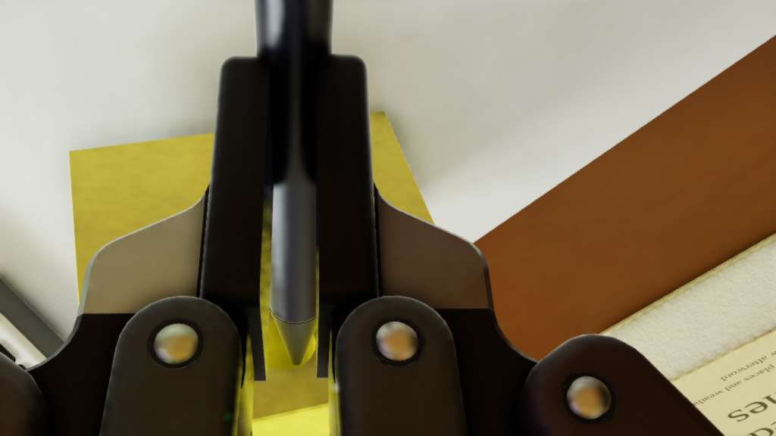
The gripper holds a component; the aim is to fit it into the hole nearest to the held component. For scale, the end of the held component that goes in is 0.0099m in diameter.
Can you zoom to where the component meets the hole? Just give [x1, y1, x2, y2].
[180, 206, 410, 436]
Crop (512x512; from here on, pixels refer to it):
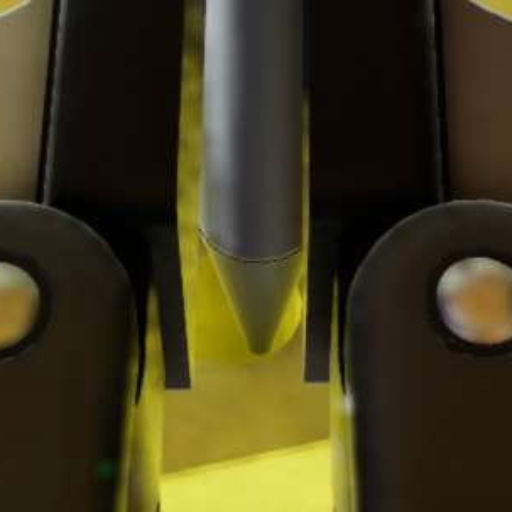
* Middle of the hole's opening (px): (232, 306)
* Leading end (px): (260, 343)
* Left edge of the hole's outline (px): (161, 307)
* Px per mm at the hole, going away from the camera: 9.1
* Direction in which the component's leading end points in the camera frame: [-0.07, 0.68, 0.73]
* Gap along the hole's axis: 3.3 mm
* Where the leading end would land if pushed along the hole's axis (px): (260, 363)
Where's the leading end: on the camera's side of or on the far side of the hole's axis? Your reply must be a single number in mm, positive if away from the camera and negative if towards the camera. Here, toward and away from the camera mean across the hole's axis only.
-6.1
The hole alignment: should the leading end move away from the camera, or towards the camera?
Away
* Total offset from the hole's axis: 6.6 mm
